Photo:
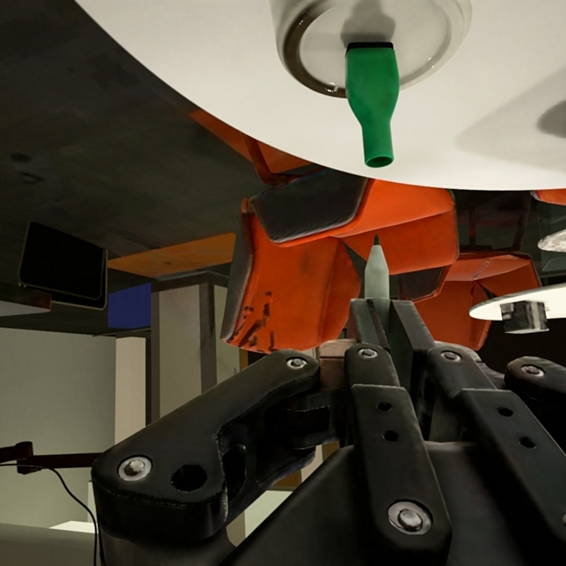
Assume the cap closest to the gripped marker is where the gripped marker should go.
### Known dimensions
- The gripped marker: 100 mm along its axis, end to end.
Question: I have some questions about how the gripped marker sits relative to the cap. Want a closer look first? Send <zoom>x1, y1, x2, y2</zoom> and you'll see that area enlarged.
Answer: <zoom>260, 110, 470, 320</zoom>
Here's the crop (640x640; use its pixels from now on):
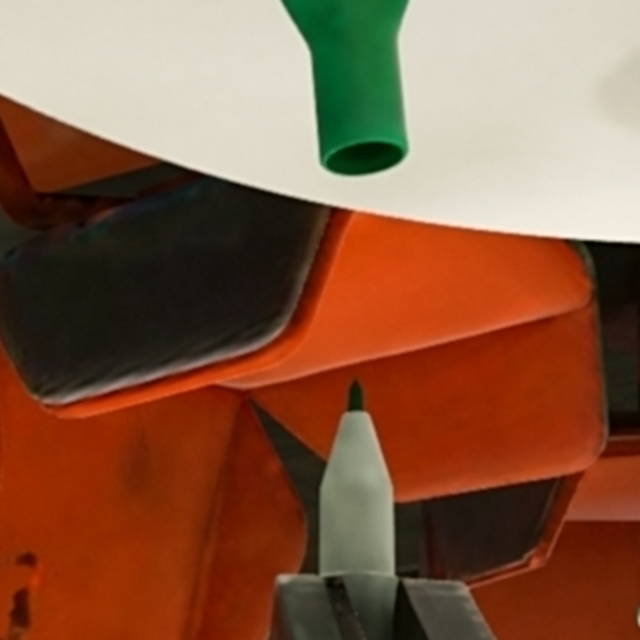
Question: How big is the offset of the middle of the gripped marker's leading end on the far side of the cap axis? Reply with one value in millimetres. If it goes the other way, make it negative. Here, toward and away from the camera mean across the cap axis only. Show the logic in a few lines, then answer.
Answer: Leading end at (355, 374), cap at (364, 158)
Gap along the axis ≈ 27.0 mm
Pushed straight in, it lands at (336, 163)
Its miss has a component of 0.6 px to the far side
Scale that way ≈ 3.44 px/mm
Offset = 0.6 / 3.44 = 0.2 mm
=> 0.2
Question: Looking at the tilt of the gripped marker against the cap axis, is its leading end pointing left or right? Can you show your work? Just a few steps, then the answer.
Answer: Leading end at (355, 374)
20 mm back along its center line: (356, 539)
If it were straight, that would be at (370, 539)
The difference has a component of 13.5 px left
At about 8.76 px/mm, that's 13.5 / 8.76 = 1.5 mm
Its back end leans asin(1.5 / 20) = 4° that way, so its leading end points right
=> Right
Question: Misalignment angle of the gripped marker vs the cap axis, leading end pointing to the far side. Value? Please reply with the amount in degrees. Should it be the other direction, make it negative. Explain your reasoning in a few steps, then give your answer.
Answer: Leading end at (355, 374)
20 mm back along its center line: (356, 539)
If it were straight, that would be at (370, 539)
The difference has a component of 0.8 px to the near side
At about 1.58 px/mm, that's 0.8 / 1.58 = 0.5 mm
Its back end leans asin(0.5 / 20) = 1° that way, so its leading end points to the far side
=> 1
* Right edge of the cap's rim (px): (403, 153)
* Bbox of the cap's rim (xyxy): [325, 141, 403, 175]
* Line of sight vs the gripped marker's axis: 72 degrees
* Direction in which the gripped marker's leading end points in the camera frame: [0.03, -0.98, 0.21]
